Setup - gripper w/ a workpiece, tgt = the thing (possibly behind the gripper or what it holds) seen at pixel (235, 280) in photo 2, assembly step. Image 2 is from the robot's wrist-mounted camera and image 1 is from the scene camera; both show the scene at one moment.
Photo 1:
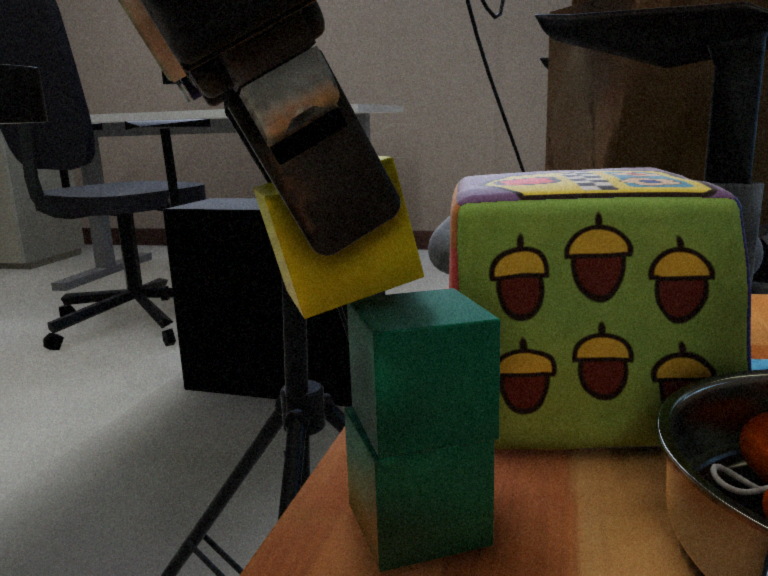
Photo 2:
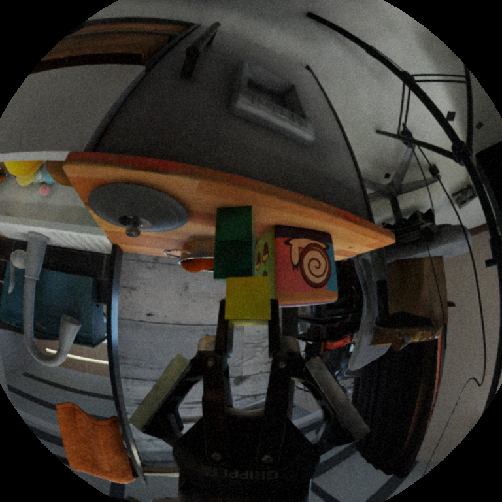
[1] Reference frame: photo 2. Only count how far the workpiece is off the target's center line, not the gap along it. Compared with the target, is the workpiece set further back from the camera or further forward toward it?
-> Further forward

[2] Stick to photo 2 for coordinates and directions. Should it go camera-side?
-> No.

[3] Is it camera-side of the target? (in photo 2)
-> Yes.

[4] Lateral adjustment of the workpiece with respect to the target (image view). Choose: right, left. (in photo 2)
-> Left

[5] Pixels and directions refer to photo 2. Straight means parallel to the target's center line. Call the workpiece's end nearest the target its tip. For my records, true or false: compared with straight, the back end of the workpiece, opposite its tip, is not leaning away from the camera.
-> True

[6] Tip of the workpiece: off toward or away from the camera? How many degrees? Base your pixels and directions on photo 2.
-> Away, 13.5°

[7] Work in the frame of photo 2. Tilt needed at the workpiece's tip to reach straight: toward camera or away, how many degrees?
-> Toward, 13.5°
